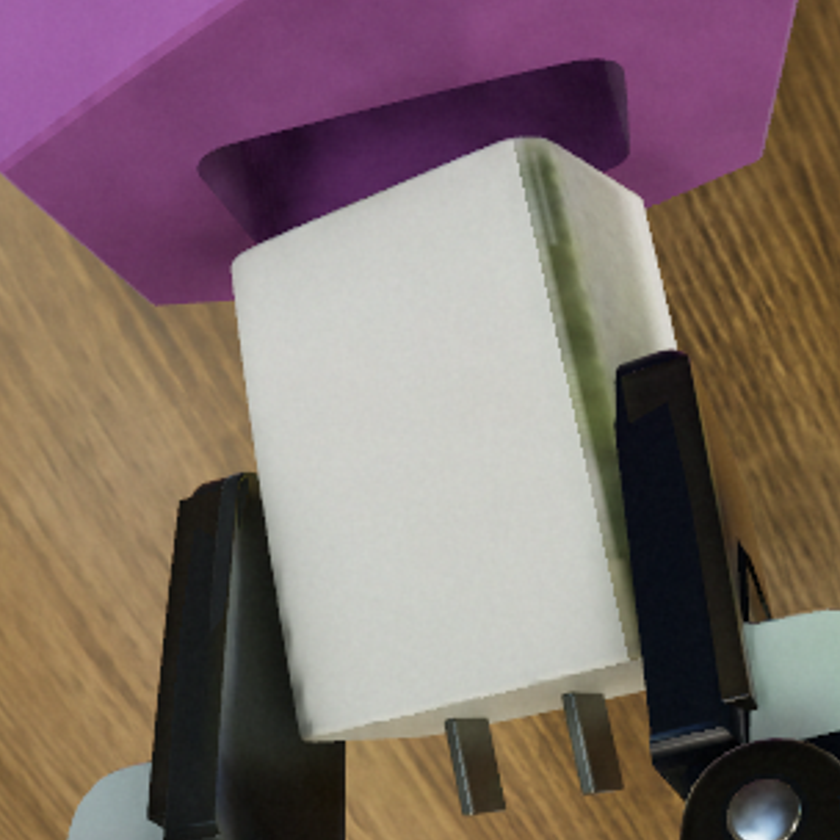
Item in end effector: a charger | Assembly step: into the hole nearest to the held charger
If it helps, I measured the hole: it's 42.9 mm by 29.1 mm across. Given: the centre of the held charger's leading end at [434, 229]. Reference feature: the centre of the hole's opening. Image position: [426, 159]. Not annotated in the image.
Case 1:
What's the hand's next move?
Tilt the charger's back end 2° right and 6° farther from the camera, pivoting on its leading end. Twist it 25° clockwise, as seen from its back end. Then slide it straight in.
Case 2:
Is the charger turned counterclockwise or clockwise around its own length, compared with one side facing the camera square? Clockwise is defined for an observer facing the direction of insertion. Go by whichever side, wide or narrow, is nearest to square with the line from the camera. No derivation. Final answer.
counterclockwise
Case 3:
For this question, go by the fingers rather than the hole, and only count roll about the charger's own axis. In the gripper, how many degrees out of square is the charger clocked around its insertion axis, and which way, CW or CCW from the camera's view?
12° CCW
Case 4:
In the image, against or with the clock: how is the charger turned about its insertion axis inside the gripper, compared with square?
against the clock
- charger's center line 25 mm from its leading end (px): [475, 463]
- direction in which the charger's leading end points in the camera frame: [-0.18, -0.92, 0.33]
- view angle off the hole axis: 66°
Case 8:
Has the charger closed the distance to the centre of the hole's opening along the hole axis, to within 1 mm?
no
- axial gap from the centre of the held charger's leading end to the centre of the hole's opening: 7.7 mm
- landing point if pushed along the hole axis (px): [420, 161]
